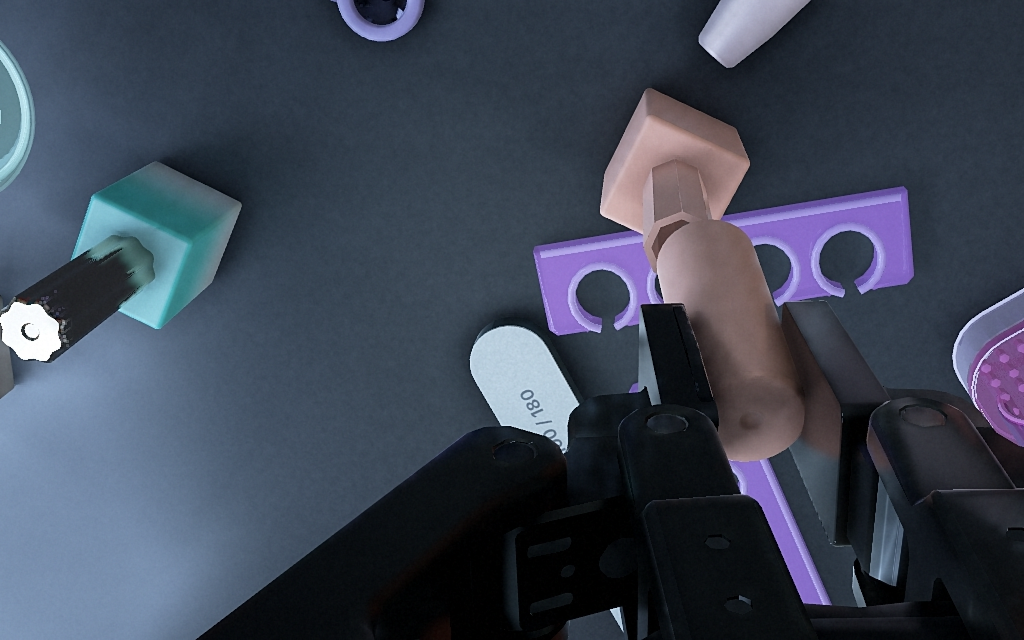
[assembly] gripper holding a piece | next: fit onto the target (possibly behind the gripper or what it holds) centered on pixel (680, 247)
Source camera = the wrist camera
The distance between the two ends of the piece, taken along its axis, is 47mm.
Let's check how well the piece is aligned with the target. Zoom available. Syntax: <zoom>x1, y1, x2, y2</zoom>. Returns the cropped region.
<zoom>540, 180, 850, 490</zoom>
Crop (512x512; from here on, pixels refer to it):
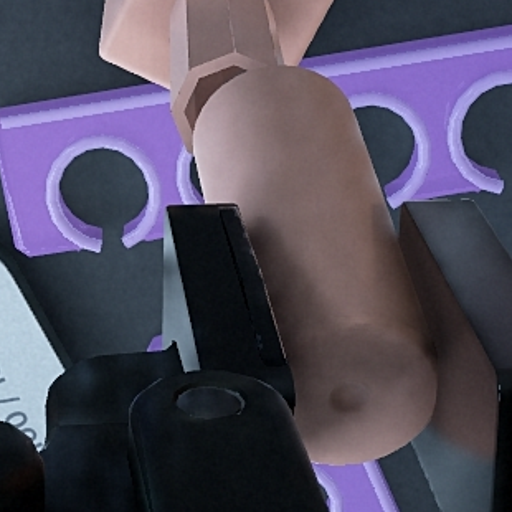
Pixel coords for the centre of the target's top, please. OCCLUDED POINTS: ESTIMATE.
x=232, y=111
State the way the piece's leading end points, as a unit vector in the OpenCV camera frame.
[0.01, -0.53, 0.85]
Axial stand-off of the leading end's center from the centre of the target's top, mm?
4 mm
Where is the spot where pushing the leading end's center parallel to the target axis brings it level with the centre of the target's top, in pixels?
x=272, y=127
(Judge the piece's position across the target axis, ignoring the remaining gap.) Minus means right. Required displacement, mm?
4 mm
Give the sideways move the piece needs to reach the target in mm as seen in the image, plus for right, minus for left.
-4 mm
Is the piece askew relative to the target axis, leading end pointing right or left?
Left
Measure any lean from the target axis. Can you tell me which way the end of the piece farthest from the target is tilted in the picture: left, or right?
Right
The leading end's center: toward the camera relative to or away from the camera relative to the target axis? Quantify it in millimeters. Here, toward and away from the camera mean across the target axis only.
Away, 3 mm
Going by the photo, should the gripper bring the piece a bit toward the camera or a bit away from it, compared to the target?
A bit toward the camera, 3 mm.
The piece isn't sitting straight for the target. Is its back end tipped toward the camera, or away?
Away
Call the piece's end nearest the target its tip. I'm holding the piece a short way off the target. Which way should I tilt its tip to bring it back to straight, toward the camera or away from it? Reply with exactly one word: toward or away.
away
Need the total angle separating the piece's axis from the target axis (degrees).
12 deg
